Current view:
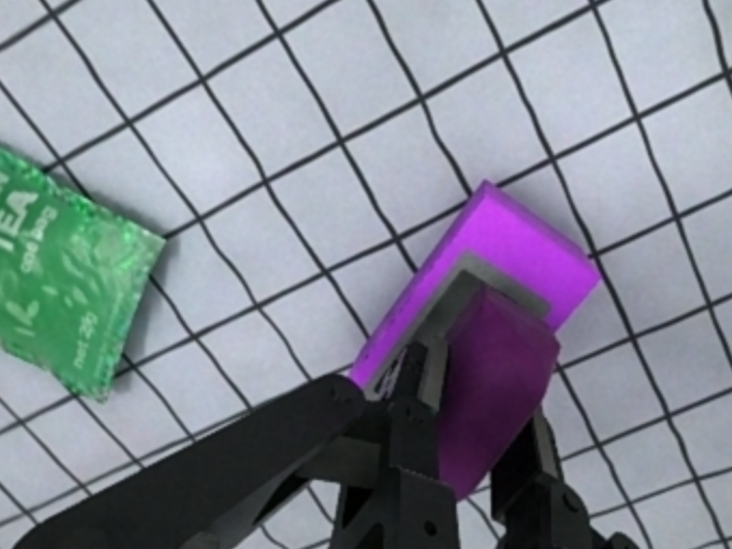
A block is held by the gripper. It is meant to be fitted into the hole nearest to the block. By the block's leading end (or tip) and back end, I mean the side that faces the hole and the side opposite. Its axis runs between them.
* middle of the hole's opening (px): (450, 353)
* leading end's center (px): (469, 370)
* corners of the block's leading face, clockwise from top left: (482, 280), (551, 325), (457, 453), (388, 414)
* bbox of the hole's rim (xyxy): [370, 266, 535, 430]
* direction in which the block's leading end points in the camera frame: [-0.06, -0.18, 0.98]
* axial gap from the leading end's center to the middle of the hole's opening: 7.9 mm
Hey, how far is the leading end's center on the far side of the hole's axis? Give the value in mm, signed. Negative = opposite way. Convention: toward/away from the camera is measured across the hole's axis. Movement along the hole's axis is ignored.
1.5
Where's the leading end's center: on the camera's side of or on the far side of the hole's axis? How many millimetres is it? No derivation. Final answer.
far side, 1.5 mm
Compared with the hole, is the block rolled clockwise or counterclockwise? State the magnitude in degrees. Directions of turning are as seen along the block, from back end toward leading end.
counterclockwise, 1°
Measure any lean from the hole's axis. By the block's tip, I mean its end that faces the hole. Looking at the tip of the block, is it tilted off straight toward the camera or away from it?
Away
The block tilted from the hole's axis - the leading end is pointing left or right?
left
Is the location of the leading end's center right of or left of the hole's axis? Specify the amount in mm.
right, 7.8 mm
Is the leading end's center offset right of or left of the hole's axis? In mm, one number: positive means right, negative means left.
7.8
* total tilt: 7°
